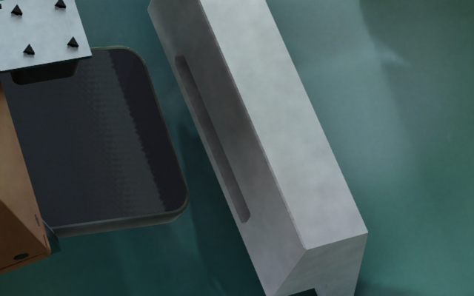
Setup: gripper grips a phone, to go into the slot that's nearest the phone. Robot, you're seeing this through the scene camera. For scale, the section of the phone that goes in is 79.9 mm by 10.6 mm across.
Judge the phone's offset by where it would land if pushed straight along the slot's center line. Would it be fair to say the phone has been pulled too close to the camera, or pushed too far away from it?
pushed
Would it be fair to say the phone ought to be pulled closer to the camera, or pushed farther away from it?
pulled
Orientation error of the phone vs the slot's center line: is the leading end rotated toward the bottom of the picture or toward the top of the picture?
down
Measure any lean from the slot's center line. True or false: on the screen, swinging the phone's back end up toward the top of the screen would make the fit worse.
True
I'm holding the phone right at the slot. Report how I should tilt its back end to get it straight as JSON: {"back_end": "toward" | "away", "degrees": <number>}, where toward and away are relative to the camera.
{"back_end": "away", "degrees": 8.4}
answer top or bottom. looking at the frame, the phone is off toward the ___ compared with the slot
top
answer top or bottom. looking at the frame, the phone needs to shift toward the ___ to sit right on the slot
bottom
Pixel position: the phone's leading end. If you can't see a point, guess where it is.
(163, 131)
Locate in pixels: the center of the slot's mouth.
(211, 135)
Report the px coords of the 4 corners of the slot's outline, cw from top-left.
(180, 46), (251, 215), (243, 227), (173, 60)
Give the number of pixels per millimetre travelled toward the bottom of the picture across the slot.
2.4
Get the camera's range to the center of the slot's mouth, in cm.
75.2 cm
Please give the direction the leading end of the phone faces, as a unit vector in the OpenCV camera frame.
[0.85, -0.10, 0.52]
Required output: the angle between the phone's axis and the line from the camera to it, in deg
61.2 deg
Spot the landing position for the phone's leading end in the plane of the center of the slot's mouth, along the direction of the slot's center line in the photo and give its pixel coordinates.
(201, 122)
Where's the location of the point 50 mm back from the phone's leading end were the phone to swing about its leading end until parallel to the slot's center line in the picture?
(52, 158)
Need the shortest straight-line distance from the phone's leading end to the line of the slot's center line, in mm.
9.7 mm
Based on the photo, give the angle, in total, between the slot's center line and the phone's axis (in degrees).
10.7 deg
